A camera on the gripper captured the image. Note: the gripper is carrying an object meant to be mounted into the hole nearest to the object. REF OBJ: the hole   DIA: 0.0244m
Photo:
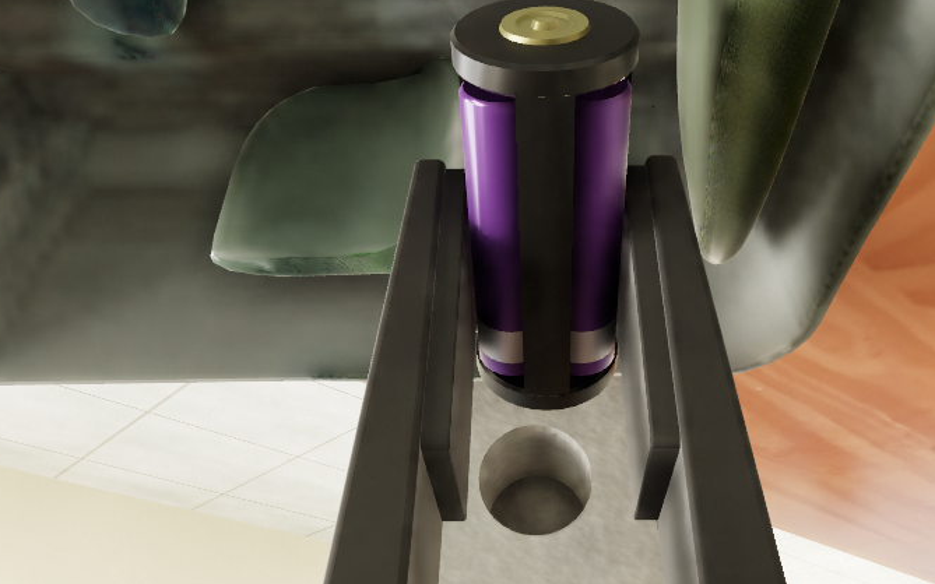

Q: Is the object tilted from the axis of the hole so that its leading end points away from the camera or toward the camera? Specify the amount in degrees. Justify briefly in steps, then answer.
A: If it were straight, the object would be seen about 28° from end-on
It's seen about 45° from end-on
Its tail end leans 45 - 28 = 17° away from the camera, so its leading end points toward the camera
Final answer: 17 deg toward
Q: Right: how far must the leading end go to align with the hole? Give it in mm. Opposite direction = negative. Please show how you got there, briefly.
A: Leading end at (546, 359), hole at (535, 477)
Gap along the axis ≈ 57.0 mm
Pushed straight in, it lands at (548, 486)
Its miss has a component of 12.9 px right
Scale that way ≈ 4.65 px/mm
Offset = 12.9 / 4.65 = 2.8 mm
Final answer: -2.8
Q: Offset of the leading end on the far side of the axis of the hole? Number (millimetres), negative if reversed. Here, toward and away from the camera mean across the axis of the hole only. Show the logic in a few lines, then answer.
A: Leading end at (546, 359), hole at (535, 477)
Gap along the axis ≈ 57.0 mm
Pushed straight in, it lands at (548, 486)
Its miss has a component of 8.9 px toward the camera
Scale that way ≈ 4.55 px/mm
Offset = 8.9 / 4.55 = 2.0 mm
Final answer: -2.0
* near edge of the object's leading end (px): (549, 412)
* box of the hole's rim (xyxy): [479, 425, 592, 535]
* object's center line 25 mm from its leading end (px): (545, 228)
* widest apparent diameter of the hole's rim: 114 px
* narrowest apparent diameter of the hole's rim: 110 px
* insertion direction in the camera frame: [0.04, 0.58, 0.82]
